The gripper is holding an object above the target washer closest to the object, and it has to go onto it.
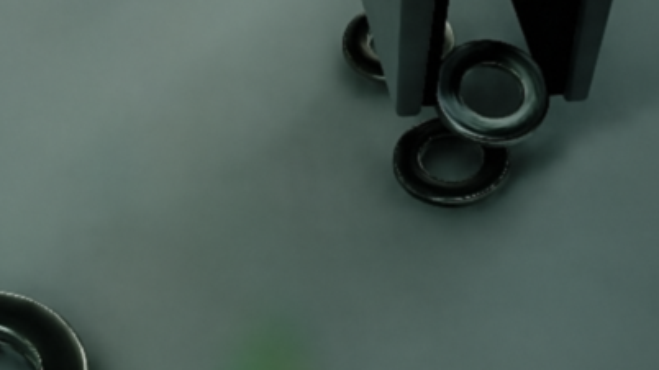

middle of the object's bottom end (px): (489, 95)
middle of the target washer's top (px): (451, 156)
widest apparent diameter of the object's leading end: 119 px
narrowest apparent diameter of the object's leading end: 101 px
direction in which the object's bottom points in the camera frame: [-0.08, 0.47, 0.88]
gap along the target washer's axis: 9 mm
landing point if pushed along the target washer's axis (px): (488, 133)
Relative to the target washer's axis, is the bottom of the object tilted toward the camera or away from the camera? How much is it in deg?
away, 14 degrees
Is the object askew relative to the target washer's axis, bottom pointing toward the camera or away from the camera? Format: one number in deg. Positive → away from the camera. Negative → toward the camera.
14
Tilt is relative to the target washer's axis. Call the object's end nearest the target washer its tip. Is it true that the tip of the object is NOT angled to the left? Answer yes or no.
no
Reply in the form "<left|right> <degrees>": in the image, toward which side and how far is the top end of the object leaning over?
right 9
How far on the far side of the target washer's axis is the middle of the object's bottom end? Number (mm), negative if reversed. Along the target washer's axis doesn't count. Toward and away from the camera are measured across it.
6
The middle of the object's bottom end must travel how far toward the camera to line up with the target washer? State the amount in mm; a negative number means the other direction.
6
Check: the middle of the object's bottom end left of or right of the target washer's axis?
right
